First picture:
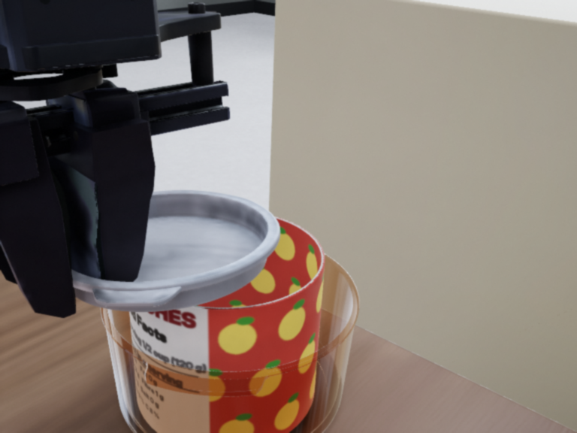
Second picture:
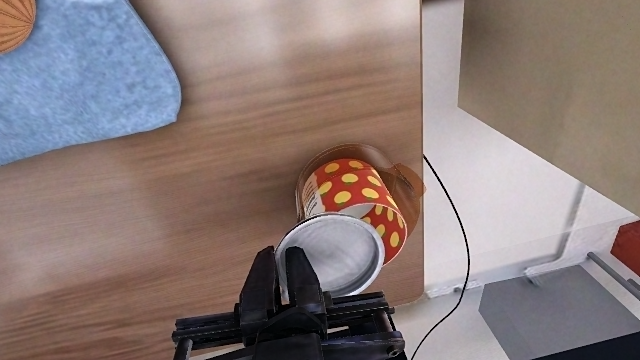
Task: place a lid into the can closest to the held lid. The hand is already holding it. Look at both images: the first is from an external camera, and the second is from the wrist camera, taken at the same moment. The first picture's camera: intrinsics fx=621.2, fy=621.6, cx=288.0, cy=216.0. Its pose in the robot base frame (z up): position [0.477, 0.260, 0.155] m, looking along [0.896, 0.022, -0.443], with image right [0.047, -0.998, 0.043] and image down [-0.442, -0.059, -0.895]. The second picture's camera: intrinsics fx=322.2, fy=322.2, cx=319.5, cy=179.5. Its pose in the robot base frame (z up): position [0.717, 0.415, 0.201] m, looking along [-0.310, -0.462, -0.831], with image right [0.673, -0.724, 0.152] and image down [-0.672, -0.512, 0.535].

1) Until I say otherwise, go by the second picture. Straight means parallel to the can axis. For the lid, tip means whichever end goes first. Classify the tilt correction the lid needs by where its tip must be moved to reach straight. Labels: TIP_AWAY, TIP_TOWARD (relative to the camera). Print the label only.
TIP_TOWARD
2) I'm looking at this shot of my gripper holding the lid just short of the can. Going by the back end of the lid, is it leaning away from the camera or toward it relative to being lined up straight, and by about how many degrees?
Toward the camera, 4.6°
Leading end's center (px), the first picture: x=165, y=259
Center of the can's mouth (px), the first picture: x=226, y=252
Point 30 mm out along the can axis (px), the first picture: x=226, y=163
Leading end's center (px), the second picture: x=327, y=252
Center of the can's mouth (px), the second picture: x=360, y=242
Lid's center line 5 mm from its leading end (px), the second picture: x=328, y=257
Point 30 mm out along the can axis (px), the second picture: x=374, y=280
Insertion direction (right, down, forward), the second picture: [-0.15, -0.54, 0.83]
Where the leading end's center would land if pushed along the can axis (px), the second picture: x=326, y=246
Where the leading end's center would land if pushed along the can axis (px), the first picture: x=165, y=274
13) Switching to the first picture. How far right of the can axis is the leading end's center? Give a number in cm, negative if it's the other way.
-1.84
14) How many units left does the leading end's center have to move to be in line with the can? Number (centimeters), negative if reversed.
-1.84
